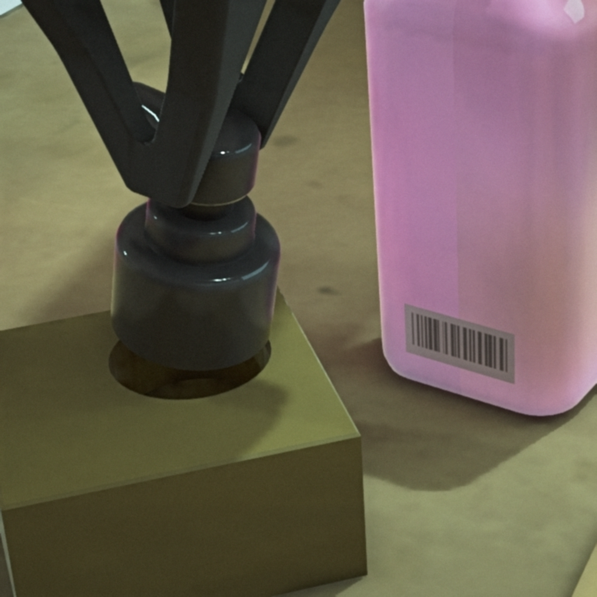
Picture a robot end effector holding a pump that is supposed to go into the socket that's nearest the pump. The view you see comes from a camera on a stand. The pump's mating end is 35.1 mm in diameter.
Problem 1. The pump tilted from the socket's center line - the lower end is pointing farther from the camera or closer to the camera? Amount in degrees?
7° farther
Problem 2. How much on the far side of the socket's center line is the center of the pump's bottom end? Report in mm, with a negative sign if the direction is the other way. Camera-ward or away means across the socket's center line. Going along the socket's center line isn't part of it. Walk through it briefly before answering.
Lower end at (191, 319), socket at (189, 354)
Gap along the axis ≈ 7.8 mm
Pushed straight in, it lands at (194, 350)
Its miss has a component of 3.9 px farther from the camera
Scale that way ≈ 2.38 px/mm
Offset = 3.9 / 2.38 = 1.6 mm
=> 1.6
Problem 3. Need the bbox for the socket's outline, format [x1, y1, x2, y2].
[108, 312, 271, 399]
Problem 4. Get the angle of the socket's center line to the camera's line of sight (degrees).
58
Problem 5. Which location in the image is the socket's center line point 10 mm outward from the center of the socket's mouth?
(185, 315)
